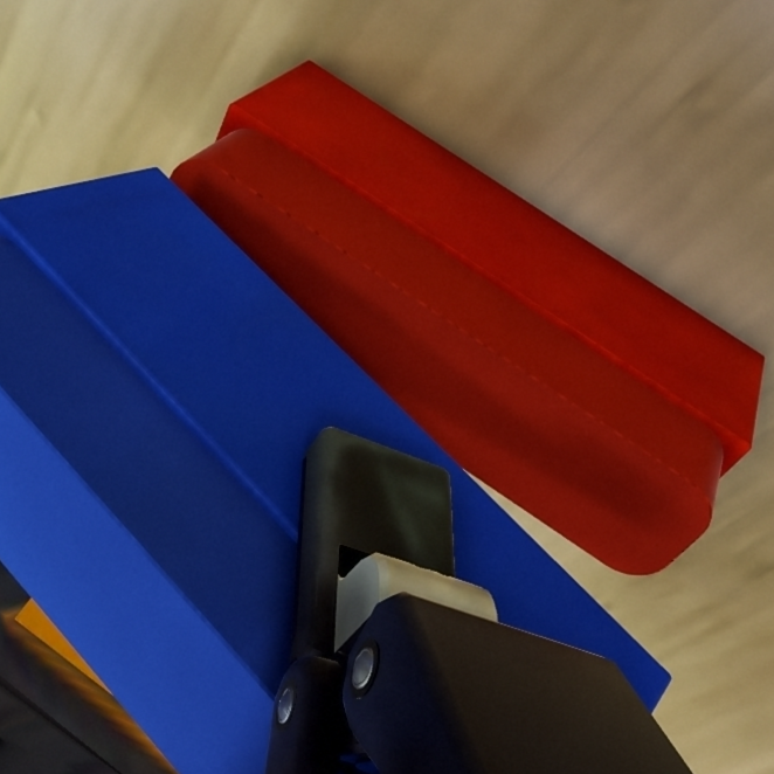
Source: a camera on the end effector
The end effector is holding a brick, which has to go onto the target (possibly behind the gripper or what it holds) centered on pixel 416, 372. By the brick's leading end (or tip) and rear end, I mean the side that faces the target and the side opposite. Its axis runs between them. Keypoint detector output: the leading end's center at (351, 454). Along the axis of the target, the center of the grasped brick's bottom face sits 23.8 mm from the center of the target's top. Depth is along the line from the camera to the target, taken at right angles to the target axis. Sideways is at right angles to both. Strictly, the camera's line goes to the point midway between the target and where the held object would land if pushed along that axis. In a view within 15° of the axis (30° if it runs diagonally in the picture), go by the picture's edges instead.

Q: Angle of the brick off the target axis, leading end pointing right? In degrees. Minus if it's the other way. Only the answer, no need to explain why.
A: 14
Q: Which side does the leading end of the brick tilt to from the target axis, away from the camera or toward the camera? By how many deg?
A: 2 degrees away
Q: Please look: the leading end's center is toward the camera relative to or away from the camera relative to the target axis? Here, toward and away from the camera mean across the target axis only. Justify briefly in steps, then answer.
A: Leading end at (351, 454), target at (416, 372)
Gap along the axis ≈ 23.8 mm
Pushed straight on, it lands at (398, 389)
Its miss has a component of 24.4 px away from the camera
Scale that way ≈ 4.05 px/mm
Offset = 24.4 / 4.05 = 6.0 mm
Final answer: Away
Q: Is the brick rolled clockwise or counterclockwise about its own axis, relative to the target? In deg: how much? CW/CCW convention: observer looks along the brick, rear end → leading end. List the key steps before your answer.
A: Across its leading end, its midline runs from (128, 227) to (613, 722)
Matched to the target, that would run from (124, 238) to (624, 713)
So it's rolled about 3° clockwise
Final answer: 3 degrees clockwise
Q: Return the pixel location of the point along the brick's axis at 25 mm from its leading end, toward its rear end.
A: (265, 511)
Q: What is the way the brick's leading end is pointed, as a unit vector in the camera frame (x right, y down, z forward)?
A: [0.57, -0.32, 0.76]
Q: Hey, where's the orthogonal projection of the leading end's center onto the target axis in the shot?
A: (370, 437)
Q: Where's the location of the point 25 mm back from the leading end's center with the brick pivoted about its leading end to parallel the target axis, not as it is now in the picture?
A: (290, 539)
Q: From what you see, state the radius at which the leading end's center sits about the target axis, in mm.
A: 6.1
